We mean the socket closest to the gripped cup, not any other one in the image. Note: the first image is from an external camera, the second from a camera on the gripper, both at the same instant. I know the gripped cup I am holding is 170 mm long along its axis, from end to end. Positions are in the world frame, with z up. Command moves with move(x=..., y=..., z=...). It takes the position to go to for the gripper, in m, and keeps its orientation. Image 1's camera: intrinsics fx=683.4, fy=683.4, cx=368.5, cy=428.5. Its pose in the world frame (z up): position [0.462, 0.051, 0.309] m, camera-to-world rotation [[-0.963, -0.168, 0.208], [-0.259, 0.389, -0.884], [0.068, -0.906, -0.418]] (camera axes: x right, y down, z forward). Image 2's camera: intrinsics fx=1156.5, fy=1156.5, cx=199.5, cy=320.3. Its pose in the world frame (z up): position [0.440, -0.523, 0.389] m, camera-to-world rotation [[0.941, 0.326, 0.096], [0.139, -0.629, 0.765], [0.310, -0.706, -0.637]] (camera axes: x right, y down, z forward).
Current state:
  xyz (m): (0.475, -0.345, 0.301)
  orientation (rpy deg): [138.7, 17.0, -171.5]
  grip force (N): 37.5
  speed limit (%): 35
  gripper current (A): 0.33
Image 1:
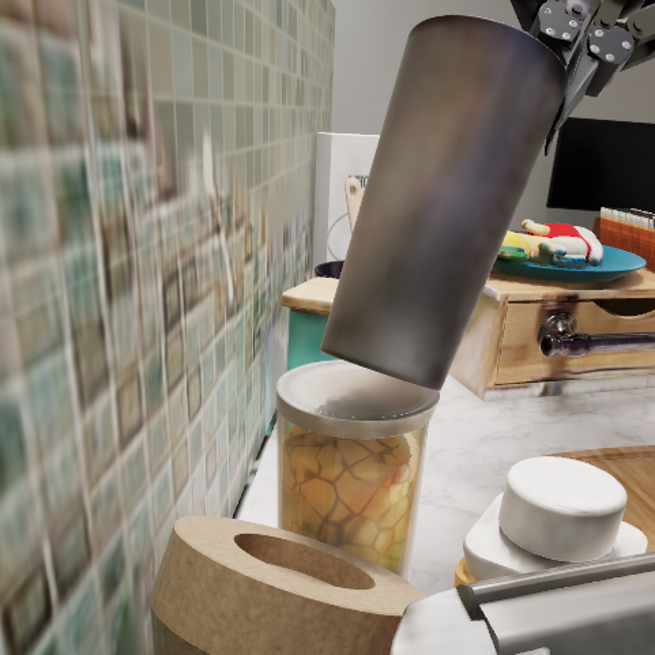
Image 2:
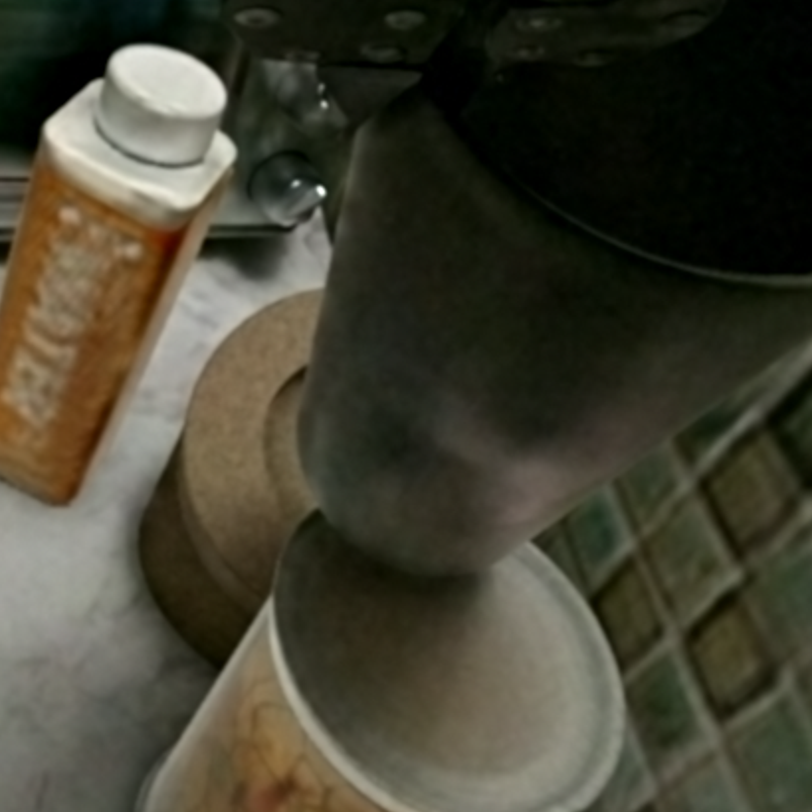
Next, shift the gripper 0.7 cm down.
move(x=0.475, y=-0.345, z=0.294)
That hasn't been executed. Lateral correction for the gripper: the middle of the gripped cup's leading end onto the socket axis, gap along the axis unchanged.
move(x=0.474, y=-0.318, z=0.315)
